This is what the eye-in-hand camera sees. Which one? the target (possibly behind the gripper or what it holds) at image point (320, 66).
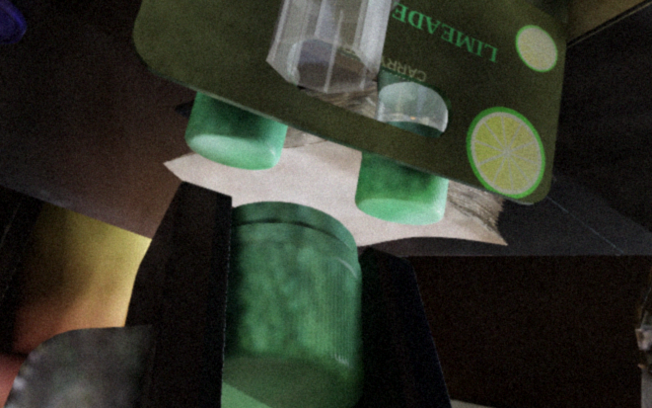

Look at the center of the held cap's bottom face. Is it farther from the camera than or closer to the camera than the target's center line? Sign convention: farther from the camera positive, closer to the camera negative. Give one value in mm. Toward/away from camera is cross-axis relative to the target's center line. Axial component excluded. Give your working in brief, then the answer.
Leading end at (277, 251), target at (320, 66)
Gap along the axis ≈ 34.6 mm
Pushed straight on, it lands at (320, 60)
Its miss has a component of 5.5 px closer to the camera
Scale that way ≈ 2.79 px/mm
Offset = 5.5 / 2.79 = 2.0 mm
=> -2.0
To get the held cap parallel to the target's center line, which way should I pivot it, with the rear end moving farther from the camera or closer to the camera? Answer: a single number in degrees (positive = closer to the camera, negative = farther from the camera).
-24
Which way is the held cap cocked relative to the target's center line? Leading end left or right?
Left
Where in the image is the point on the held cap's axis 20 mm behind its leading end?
(269, 375)
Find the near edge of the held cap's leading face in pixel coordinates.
(283, 200)
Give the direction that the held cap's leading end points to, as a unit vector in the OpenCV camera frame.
[0.05, -0.72, 0.70]
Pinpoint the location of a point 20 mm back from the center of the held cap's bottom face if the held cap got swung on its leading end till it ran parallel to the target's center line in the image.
(247, 384)
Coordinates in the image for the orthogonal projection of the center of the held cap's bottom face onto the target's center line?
(279, 253)
